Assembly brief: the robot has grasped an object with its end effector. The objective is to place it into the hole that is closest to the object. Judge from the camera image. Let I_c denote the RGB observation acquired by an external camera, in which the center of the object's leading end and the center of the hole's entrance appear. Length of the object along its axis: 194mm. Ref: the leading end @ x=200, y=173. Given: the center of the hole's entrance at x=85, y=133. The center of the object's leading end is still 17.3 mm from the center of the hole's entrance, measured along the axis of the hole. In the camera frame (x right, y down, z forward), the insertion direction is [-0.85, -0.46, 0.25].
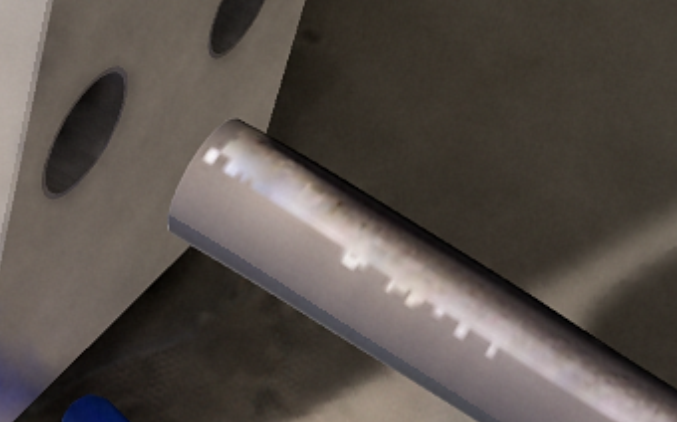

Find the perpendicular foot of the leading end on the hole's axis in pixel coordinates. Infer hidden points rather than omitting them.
x=194, y=191
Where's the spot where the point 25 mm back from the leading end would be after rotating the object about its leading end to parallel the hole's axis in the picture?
x=364, y=260
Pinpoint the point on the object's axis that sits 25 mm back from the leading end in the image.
x=361, y=270
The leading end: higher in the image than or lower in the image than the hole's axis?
higher
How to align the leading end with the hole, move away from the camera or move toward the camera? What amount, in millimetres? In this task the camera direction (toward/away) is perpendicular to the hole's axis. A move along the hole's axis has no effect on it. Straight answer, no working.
away, 1 mm
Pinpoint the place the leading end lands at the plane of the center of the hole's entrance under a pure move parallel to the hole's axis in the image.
x=91, y=116
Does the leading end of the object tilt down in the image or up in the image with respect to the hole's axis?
up
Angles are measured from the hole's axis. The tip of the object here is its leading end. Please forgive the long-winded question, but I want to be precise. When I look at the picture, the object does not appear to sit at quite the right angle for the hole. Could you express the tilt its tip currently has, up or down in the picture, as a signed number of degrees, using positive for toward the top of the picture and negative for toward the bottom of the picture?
+3°
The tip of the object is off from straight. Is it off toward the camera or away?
toward
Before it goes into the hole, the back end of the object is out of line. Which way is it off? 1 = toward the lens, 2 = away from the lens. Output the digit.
2
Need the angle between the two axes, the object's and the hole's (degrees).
4°
